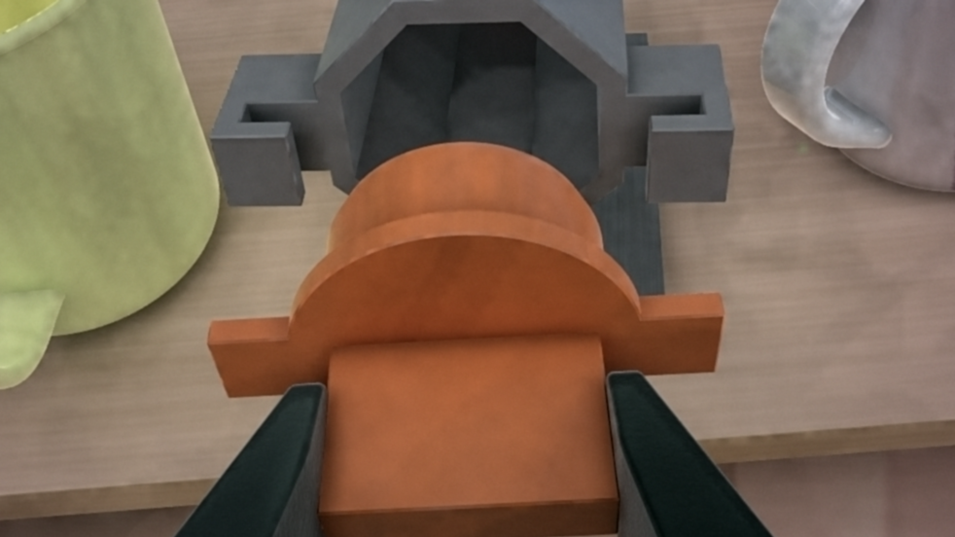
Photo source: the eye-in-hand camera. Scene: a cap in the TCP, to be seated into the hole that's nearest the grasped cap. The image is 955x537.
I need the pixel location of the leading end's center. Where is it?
(464, 236)
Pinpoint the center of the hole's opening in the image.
(472, 135)
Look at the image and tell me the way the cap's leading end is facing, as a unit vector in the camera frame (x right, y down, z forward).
[-0.02, -0.74, 0.67]
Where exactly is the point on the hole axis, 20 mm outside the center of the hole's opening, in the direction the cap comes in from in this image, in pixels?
(463, 217)
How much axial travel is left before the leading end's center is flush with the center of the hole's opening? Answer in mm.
23.8 mm
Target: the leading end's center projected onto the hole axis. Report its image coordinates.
(461, 235)
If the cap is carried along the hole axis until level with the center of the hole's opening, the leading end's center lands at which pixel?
(474, 136)
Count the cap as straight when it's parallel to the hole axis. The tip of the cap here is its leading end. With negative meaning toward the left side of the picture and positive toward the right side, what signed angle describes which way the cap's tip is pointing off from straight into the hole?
-5.1°
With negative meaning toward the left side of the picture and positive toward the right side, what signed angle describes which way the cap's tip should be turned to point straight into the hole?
+5.1°
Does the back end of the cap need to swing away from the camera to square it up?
No
